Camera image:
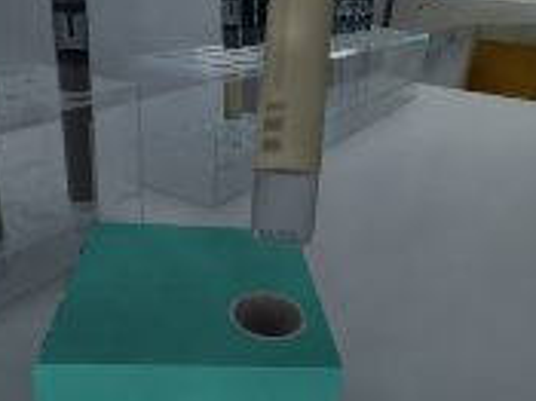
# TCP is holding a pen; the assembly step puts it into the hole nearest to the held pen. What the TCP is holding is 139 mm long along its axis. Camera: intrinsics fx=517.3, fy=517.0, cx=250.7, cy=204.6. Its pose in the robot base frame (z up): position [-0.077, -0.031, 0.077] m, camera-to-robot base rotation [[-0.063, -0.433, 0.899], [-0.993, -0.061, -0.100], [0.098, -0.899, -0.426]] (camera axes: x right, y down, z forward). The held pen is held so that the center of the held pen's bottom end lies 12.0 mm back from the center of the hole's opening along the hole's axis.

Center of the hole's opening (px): (268, 314)
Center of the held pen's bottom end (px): (280, 246)
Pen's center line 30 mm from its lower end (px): (297, 49)
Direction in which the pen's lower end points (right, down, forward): [-0.09, 0.99, -0.07]
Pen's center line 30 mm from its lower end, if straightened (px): (310, 35)
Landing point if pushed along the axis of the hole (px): (271, 311)
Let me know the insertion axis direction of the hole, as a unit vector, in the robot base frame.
[0.00, 0.00, -1.00]
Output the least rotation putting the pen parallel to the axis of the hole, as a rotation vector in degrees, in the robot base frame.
[-2, -29, 0]
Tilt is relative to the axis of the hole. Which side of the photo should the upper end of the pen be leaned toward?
The right.
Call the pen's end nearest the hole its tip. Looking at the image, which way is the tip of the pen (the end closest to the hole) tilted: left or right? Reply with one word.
right
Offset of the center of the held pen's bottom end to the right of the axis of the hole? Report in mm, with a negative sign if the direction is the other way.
0.4
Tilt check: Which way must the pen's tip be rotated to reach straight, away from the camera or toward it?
The tip must be rotated 29° away from the camera.
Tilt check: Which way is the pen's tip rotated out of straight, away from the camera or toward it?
The tip is rotated 29° toward the camera.
